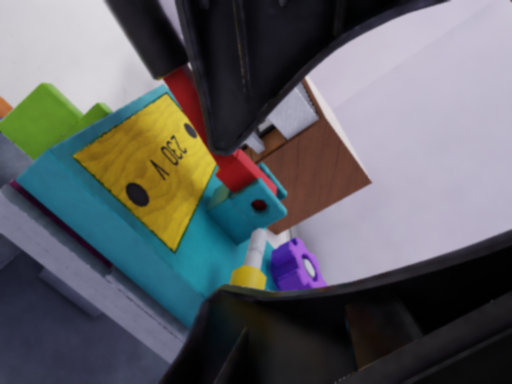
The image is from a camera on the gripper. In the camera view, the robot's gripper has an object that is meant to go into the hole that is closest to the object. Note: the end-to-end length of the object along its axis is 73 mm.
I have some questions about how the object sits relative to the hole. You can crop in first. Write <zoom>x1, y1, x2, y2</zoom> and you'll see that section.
<zoom>210, 190, 310, 290</zoom>
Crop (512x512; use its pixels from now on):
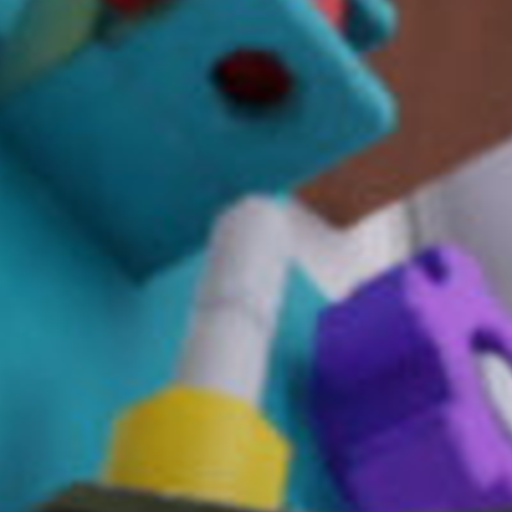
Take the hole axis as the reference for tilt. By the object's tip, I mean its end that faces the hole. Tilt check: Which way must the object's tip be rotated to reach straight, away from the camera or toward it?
The tip must be rotated 2° away from the camera.
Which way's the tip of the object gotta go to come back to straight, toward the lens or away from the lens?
Away
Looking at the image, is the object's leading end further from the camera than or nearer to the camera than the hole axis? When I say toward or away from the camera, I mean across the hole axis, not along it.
further
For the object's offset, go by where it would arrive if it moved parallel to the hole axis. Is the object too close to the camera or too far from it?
Too far
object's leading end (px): (258, 213)
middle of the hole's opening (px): (248, 91)
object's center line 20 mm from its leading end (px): (227, 341)
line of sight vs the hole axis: 32 degrees
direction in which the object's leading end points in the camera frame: [0.16, -0.50, 0.85]
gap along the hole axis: 19.9 mm
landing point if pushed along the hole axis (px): (273, 112)
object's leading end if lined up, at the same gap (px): (231, 191)
